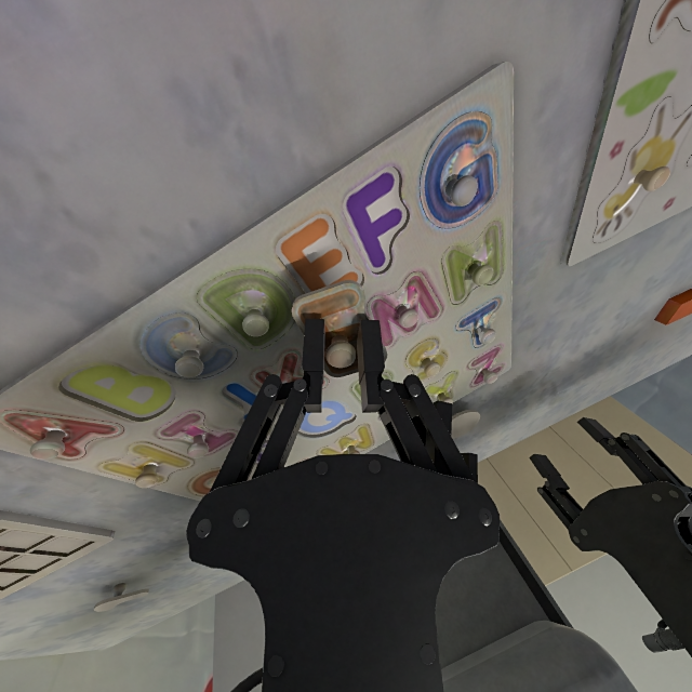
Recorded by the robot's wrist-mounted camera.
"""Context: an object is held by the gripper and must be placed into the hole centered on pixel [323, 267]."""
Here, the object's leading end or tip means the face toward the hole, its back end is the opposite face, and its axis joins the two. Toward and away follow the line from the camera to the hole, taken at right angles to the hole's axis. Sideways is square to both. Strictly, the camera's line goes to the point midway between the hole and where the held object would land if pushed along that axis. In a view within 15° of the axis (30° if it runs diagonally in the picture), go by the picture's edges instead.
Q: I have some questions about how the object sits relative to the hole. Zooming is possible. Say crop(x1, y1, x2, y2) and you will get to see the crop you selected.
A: crop(230, 210, 470, 450)
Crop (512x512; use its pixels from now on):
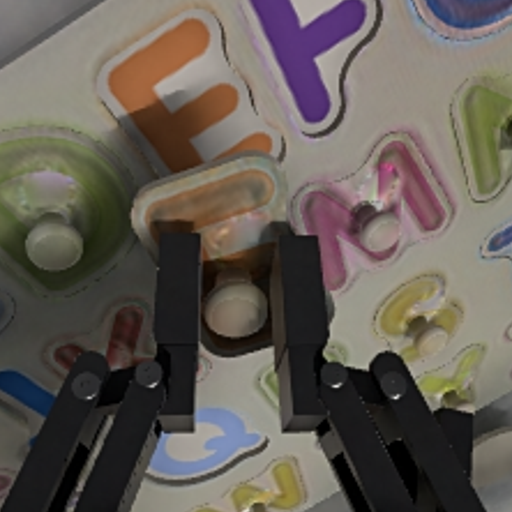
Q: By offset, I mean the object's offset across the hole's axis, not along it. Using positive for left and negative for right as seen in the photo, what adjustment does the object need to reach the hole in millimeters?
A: -7.8 mm
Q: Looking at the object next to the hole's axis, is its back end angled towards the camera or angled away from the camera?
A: Towards
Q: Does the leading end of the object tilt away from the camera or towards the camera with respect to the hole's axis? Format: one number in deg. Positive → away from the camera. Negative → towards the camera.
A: +9
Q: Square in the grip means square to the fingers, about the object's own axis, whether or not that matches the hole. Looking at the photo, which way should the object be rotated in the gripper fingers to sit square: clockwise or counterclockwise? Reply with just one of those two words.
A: clockwise
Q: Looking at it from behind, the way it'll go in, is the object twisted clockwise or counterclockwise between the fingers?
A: counterclockwise
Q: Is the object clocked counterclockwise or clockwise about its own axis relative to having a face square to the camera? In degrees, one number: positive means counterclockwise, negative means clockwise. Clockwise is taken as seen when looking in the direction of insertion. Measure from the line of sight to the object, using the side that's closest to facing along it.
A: +17
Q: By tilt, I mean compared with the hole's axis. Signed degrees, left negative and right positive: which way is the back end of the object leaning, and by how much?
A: -12°
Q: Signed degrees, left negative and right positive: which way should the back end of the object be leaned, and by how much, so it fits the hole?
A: +12°
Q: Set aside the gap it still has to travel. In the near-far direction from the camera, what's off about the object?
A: It's too far from the camera.
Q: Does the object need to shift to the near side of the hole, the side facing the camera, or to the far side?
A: near
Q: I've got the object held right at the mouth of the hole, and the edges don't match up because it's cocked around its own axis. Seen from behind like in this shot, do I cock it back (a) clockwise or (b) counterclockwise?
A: b
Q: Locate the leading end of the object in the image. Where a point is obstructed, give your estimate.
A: (239, 261)
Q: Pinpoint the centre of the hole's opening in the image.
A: (199, 122)
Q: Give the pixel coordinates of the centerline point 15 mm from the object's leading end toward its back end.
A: (243, 306)
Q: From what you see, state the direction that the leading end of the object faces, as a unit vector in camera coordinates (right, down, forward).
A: [-0.06, -0.60, 0.80]
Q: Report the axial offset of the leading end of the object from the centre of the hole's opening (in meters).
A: 0.0356 m
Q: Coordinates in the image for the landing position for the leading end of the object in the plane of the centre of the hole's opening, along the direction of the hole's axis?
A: (196, 180)
